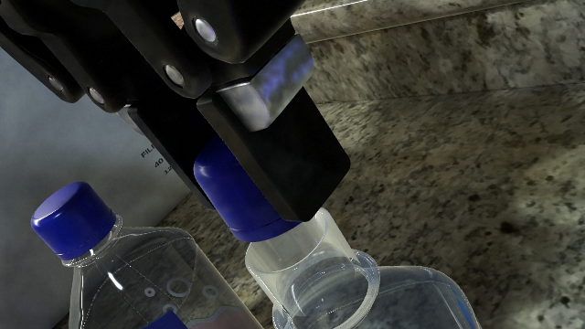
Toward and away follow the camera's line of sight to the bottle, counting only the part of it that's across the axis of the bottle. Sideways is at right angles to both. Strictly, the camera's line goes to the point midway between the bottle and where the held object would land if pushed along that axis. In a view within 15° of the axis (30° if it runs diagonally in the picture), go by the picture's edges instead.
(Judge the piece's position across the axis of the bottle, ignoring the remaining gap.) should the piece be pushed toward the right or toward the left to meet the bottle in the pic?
toward the left
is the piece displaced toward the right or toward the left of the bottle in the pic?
toward the right
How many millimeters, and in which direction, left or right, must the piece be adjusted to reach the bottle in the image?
4.2 mm, left
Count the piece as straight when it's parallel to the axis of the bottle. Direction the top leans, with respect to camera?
Away from the camera.
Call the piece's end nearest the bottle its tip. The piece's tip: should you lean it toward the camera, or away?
away
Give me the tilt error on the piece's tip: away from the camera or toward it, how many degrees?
Toward the camera, 4°
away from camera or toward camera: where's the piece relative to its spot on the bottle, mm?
away from camera, 8.2 mm
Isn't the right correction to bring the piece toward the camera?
Yes
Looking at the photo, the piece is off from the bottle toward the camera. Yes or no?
No
